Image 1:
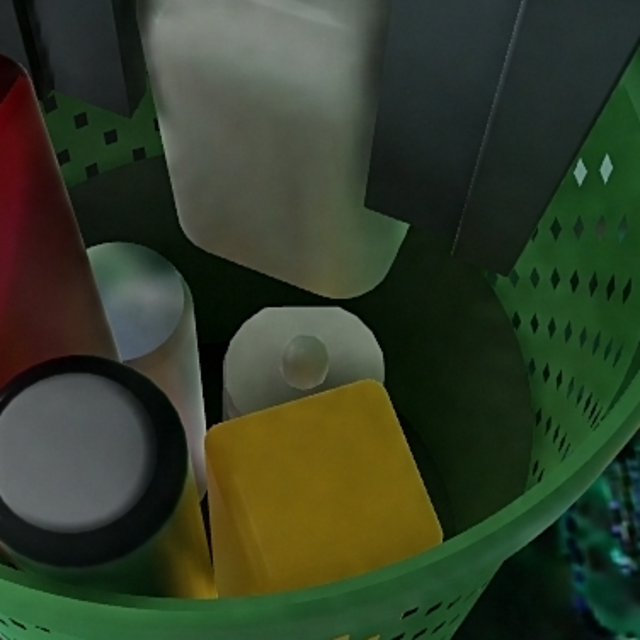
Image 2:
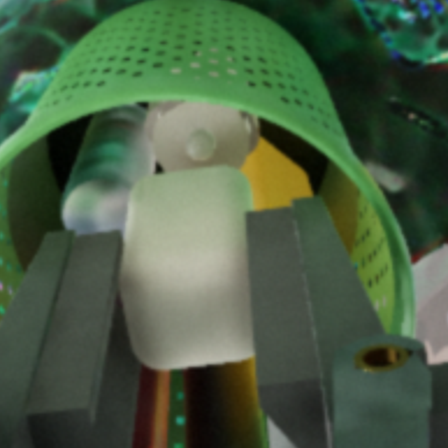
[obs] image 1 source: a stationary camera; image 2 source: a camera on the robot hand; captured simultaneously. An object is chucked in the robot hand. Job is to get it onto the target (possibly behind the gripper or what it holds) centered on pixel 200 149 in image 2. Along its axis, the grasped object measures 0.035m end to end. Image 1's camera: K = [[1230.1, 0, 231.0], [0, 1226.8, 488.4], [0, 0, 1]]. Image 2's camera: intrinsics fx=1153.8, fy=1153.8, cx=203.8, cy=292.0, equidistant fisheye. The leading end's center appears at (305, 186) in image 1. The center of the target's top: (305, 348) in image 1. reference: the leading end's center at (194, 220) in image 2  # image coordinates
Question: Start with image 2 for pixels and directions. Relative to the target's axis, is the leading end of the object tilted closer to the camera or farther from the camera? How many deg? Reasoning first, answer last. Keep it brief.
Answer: Leading end at (194, 220)
30 mm back along its center line: (192, 303)
If it were straight, that would be at (190, 290)
The difference has a component of 13.4 px farther from the camera
At about 5.87 px/mm, that's 13.4 / 5.87 = 2.3 mm
Its tail end leans asin(2.3 / 30) = 4° that way, so its leading end points closer to the camera
Answer: closer, 4 degrees
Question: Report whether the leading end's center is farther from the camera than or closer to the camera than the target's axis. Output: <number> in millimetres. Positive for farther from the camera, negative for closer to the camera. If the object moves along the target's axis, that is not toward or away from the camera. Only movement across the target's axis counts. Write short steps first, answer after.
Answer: Image 2: leading end at (194, 220), target at (200, 149)
Image 1: leading end at (305, 186), target at (305, 348)
Let g be the gap along the axis, d the offset away from image 2's camera, and s the offset to the right in image 2
s ≈ -0.4 mm
In image 2 it looks 12.7 mm out along the axis: 0.3 g + 0.95 d = 12.7
In image 1 it looks 15.4 mm out along the axis: 0.46 g - 0.76 d - 0.46 s = 15.4
Solving: g = 36.3 mm, d = 1.9 mm
Answer: +1.9
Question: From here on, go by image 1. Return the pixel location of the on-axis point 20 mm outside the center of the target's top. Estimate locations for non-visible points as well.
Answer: (312, 264)
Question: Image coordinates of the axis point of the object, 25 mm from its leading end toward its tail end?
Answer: (305, 18)
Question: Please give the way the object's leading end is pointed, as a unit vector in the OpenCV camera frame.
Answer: [0.06, 0.28, 0.96]
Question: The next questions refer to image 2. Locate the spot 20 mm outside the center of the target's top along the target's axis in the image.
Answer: (198, 181)
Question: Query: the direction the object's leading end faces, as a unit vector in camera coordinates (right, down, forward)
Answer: [0.00, -0.48, 0.88]
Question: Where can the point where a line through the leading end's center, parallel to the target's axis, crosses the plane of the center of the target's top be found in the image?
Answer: (198, 157)
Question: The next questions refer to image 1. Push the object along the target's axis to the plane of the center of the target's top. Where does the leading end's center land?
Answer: (295, 356)
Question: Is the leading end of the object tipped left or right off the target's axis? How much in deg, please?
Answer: right, 2 degrees
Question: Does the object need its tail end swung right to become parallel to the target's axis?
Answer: yes
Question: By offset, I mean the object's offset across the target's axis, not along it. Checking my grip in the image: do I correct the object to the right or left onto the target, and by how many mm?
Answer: Right, 1.2 mm
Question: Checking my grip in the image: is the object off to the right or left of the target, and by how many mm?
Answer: Left, 1.2 mm
